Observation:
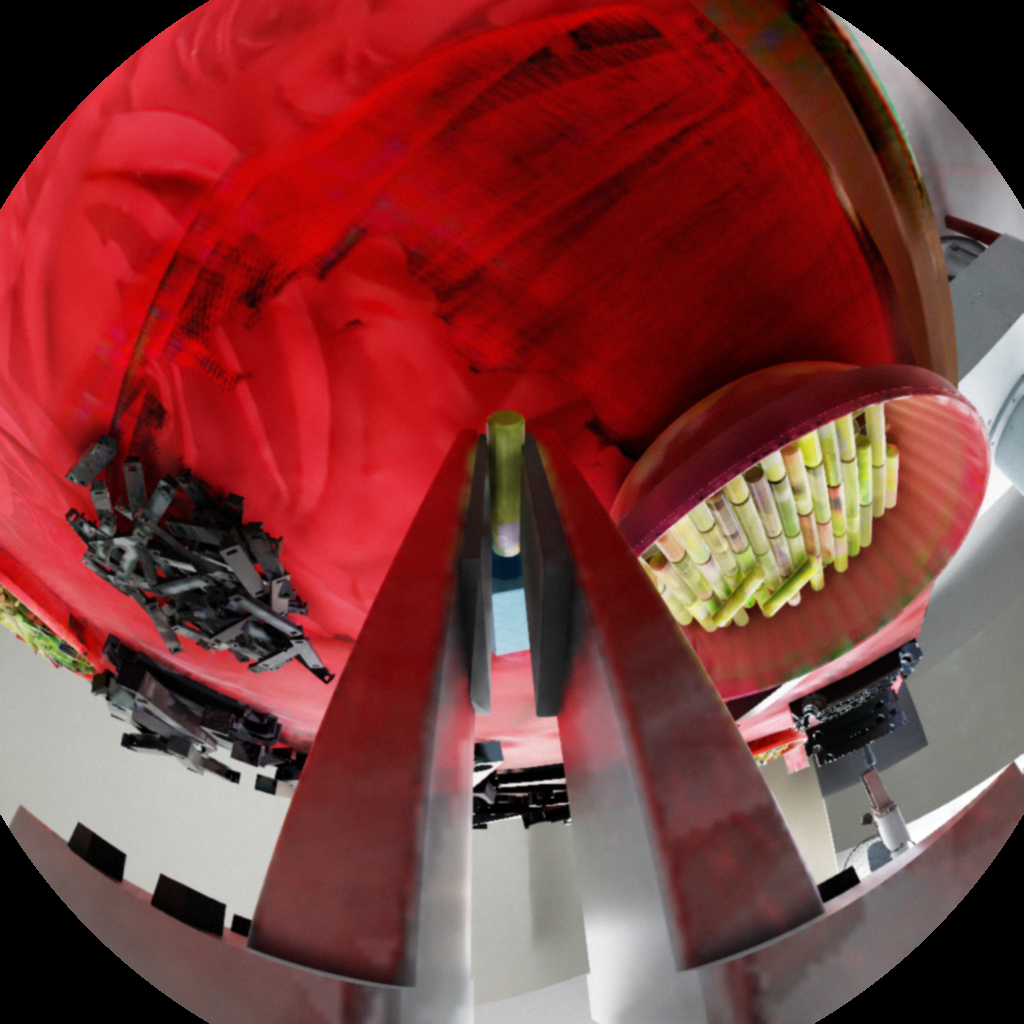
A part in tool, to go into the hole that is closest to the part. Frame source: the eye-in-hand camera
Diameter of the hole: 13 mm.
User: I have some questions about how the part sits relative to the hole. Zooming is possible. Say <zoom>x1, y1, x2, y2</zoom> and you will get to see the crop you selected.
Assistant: <zoom>410, 450, 600, 640</zoom>
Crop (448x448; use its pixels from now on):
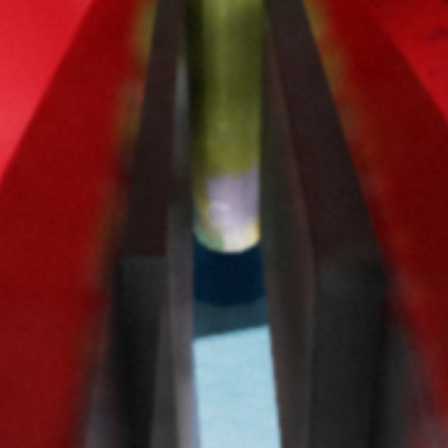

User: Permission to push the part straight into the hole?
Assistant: Yes. It's lined up and straight, so slide it straight in.
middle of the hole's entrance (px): (227, 258)
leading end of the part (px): (228, 230)
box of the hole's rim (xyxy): [168, 213, 286, 307]
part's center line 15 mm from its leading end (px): (227, 124)
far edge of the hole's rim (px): (227, 213)
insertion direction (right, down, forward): [0.00, 0.72, 0.69]
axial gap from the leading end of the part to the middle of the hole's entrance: 2 mm
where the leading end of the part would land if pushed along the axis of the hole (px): (228, 245)
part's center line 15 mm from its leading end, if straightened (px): (227, 127)
